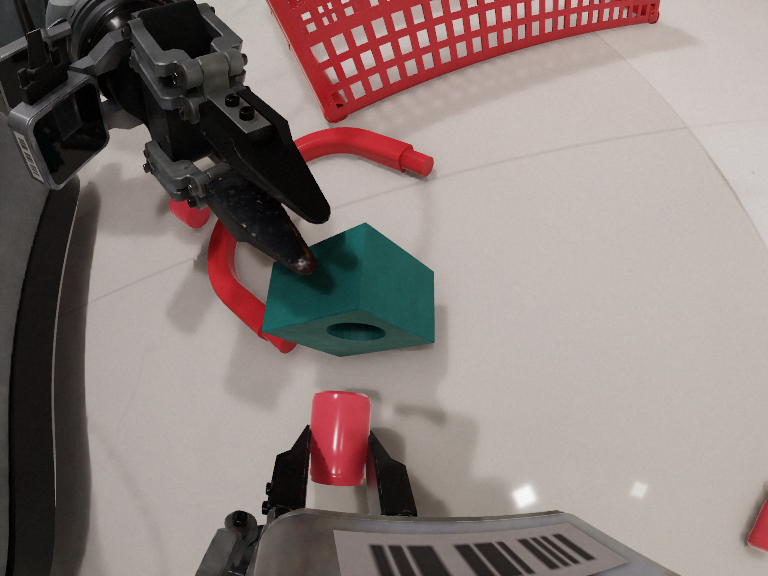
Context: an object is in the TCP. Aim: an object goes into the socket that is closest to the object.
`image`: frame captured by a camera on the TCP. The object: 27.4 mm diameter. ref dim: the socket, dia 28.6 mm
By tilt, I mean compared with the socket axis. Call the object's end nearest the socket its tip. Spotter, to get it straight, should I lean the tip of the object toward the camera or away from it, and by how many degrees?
Away from the camera, 3°

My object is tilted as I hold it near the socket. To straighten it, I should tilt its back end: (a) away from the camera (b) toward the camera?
b

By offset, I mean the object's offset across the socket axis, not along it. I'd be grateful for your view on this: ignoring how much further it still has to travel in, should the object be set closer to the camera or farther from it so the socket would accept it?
closer
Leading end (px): [342, 393]
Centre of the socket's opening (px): [355, 332]
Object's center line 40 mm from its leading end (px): [336, 477]
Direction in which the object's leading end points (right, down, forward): [0.05, -0.93, 0.36]
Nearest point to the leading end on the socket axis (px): [352, 392]
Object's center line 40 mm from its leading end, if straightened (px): [337, 478]
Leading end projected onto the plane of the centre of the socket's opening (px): [346, 334]
